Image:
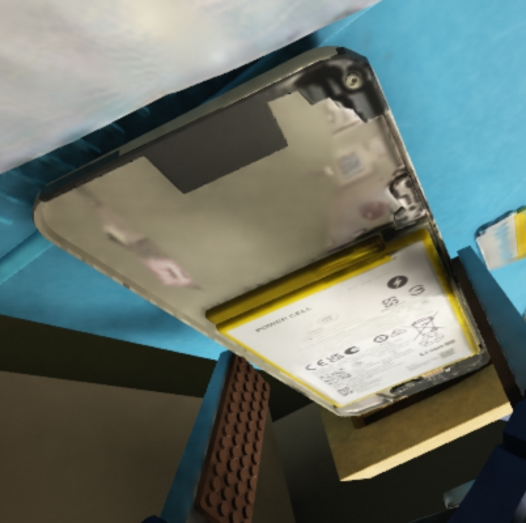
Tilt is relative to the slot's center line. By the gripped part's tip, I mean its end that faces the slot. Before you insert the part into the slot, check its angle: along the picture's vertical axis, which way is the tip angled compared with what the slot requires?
Down
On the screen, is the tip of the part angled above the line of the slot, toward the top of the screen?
No
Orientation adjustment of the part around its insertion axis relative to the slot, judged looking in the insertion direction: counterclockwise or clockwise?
counterclockwise
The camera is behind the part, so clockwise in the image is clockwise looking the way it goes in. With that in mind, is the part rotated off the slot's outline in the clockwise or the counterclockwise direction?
It's rotated off in the clockwise direction.
